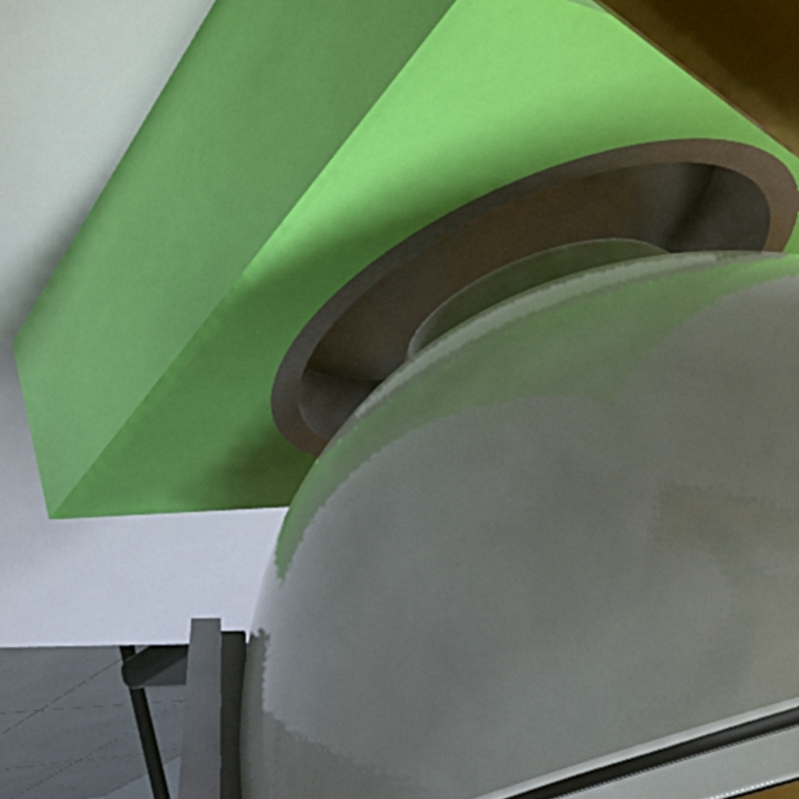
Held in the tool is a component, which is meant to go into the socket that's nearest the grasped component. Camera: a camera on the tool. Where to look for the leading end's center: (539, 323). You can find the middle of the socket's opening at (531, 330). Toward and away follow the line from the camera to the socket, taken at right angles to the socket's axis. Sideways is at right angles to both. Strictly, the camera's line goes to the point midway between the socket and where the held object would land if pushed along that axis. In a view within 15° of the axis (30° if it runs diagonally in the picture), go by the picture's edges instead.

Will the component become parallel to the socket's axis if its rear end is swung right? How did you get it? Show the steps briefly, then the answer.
Leading end at (539, 323)
50 mm back along its center line: (687, 669)
If it were straight, that would be at (712, 661)
The difference has a component of 25.7 px left
At about 8.54 px/mm, that's 25.7 / 8.54 = 3.0 mm
Its rear end leans asin(3.0 / 50) = 3° that way, so its leading end points right
=> yes
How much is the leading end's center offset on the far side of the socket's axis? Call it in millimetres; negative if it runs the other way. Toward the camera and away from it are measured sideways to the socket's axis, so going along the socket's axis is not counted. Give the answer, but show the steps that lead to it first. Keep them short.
Leading end at (539, 323), socket at (531, 330)
Gap along the axis ≈ 3.3 mm
Pushed straight in, it lands at (529, 304)
Its miss has a component of 24.7 px toward the camera
Scale that way ≈ 2.83 px/mm
Offset = 24.7 / 2.83 = 8.7 mm
=> -8.7
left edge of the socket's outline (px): (315, 433)
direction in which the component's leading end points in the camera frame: [-0.23, -0.83, 0.50]
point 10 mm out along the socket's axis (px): (559, 386)
